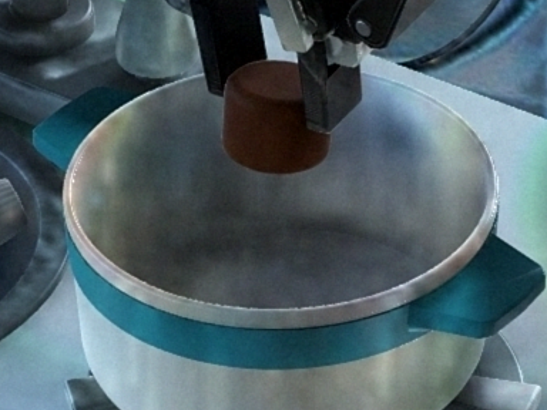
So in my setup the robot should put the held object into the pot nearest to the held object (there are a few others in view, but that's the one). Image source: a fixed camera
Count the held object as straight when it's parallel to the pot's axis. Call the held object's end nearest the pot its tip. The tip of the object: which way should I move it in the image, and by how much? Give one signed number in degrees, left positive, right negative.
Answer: -5°

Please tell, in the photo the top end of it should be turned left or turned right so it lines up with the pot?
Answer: left

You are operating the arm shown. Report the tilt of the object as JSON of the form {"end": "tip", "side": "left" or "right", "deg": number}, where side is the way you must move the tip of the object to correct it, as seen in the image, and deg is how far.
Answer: {"end": "tip", "side": "right", "deg": 5}

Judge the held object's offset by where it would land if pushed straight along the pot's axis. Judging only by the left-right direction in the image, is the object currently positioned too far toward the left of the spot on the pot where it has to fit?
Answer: Yes

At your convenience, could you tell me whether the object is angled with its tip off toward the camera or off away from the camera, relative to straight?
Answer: Toward

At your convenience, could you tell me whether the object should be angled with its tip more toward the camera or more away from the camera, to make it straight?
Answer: Away
